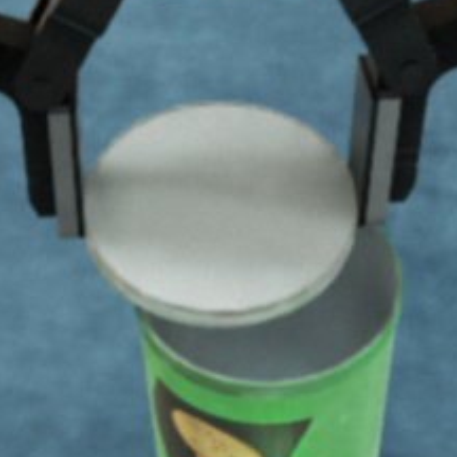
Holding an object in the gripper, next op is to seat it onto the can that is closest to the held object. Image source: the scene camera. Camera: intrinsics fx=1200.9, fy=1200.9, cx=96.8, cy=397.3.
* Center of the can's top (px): (265, 278)
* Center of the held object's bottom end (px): (218, 217)
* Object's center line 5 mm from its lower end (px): (218, 204)
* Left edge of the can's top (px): (132, 283)
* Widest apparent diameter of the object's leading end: 270 px
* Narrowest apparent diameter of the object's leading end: 208 px
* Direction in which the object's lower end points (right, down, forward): [0.06, 0.52, 0.85]
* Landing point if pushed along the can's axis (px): (219, 233)

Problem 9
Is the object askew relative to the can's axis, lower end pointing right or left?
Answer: Left

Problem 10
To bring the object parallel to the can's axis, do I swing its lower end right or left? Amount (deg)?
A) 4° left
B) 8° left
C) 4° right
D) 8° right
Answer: C

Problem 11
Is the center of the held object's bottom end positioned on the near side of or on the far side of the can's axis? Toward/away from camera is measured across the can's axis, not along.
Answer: Far side

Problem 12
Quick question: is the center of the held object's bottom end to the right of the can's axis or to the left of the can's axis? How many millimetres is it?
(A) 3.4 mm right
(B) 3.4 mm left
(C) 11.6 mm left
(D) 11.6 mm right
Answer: C

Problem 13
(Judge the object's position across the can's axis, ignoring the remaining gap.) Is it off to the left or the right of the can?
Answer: left

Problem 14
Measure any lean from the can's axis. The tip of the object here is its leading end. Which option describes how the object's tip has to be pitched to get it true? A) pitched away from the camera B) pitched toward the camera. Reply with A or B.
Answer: B
